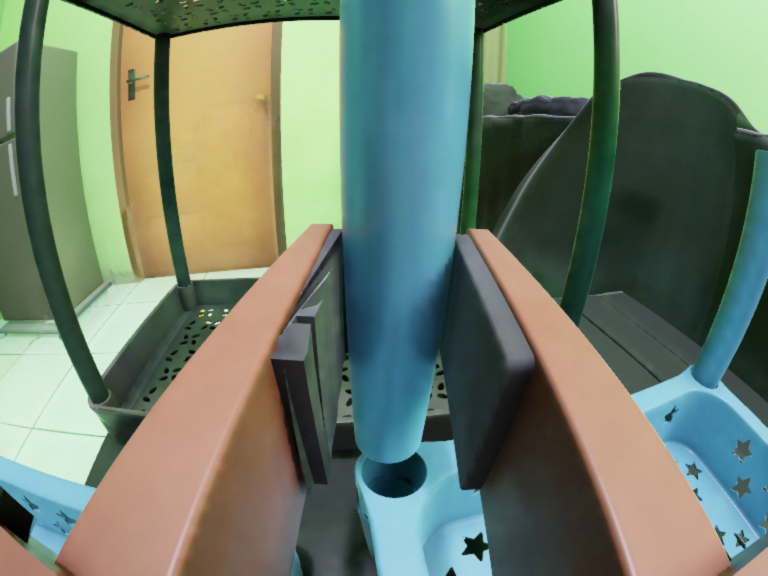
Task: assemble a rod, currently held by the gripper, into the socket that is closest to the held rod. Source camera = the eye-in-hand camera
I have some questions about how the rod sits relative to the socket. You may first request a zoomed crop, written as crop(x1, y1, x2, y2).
crop(120, 156, 540, 576)
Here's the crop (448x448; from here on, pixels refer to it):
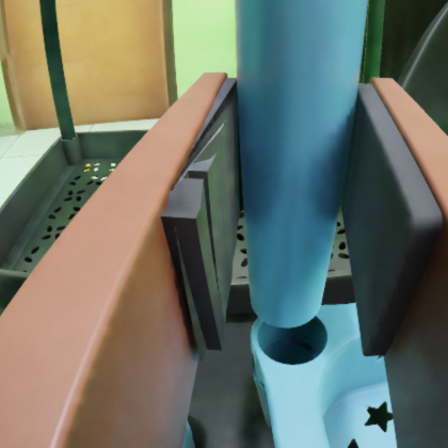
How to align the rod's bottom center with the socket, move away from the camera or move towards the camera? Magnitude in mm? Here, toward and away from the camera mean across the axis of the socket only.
0.7 mm towards
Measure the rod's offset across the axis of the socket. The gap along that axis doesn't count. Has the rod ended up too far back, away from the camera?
Yes
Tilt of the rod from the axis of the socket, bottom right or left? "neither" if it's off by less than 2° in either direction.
neither
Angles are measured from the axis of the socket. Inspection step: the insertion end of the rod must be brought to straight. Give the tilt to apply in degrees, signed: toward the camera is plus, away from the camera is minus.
2°
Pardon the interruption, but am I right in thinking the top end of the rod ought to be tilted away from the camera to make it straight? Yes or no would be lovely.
Yes
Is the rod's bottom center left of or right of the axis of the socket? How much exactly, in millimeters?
2.3 mm left
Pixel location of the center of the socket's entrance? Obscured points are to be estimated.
[292, 334]
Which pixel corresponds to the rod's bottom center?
[285, 301]
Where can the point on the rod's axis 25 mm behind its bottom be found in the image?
[290, 229]
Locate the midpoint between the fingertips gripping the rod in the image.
[296, 144]
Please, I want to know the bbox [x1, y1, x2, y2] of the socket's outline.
[257, 308, 327, 364]
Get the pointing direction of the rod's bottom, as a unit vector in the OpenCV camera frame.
[-0.03, 0.88, 0.47]
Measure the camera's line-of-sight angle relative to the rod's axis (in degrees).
36
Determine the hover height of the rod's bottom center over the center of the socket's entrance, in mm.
14.4
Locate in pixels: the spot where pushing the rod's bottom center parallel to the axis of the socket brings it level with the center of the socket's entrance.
[284, 332]
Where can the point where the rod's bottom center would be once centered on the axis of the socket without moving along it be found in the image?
[294, 304]
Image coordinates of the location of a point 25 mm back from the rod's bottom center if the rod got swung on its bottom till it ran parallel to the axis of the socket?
[289, 226]
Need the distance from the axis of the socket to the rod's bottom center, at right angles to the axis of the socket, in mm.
2.4
